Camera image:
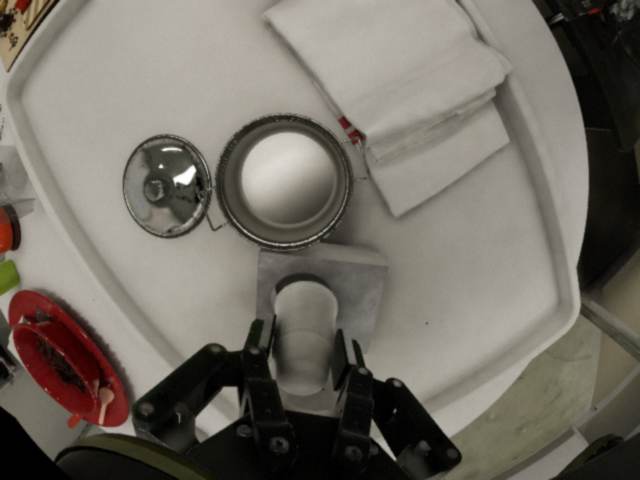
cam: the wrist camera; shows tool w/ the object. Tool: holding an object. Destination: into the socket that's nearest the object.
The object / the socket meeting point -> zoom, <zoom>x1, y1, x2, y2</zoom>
<zoom>200, 220, 420, 440</zoom>
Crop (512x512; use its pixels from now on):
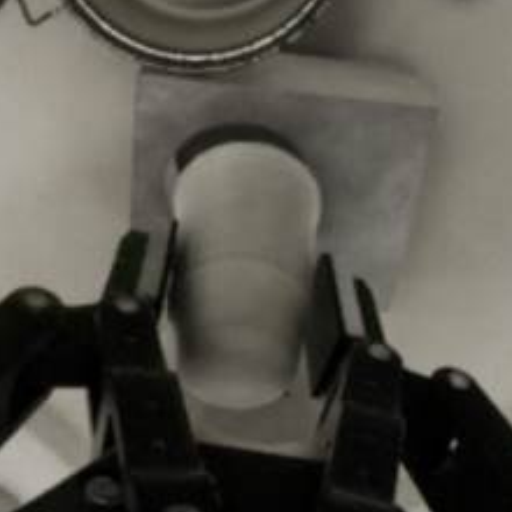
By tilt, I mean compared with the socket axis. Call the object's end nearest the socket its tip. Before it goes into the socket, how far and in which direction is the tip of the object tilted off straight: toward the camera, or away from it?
5° toward the camera
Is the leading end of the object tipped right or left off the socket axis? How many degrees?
0 degrees
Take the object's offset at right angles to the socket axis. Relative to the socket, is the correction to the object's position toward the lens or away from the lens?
Away from the lens
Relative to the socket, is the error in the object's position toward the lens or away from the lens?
Toward the lens
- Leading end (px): (247, 203)
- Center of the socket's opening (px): (238, 190)
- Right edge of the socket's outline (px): (312, 194)
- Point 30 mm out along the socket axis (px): (234, 239)
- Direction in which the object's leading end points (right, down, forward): [-0.01, -0.38, 0.92]
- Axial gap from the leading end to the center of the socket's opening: 0.016 m
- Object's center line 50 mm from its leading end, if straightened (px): (241, 303)
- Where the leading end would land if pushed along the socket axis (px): (248, 178)
